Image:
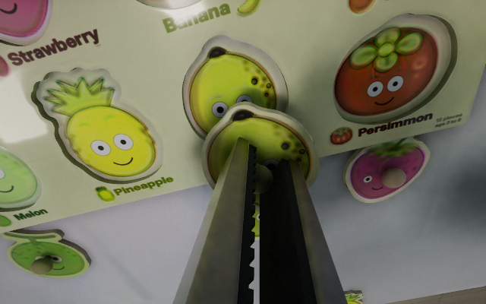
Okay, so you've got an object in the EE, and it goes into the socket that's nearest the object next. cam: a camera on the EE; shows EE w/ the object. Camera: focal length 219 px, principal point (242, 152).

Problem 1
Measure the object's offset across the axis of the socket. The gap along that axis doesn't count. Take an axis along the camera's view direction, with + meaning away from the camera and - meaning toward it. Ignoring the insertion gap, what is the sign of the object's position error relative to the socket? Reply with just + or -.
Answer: +
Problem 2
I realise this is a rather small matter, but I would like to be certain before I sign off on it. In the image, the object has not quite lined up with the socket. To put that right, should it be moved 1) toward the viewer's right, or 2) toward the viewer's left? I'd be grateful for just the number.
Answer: 2
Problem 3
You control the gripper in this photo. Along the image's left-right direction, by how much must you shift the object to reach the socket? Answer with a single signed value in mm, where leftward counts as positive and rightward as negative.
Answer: +6 mm
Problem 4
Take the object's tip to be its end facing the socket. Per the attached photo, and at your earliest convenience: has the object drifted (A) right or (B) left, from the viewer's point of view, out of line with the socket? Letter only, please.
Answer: A
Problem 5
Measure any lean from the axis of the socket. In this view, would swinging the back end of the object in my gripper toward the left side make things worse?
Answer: Yes
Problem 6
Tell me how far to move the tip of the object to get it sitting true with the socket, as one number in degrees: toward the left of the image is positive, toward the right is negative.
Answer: 8°
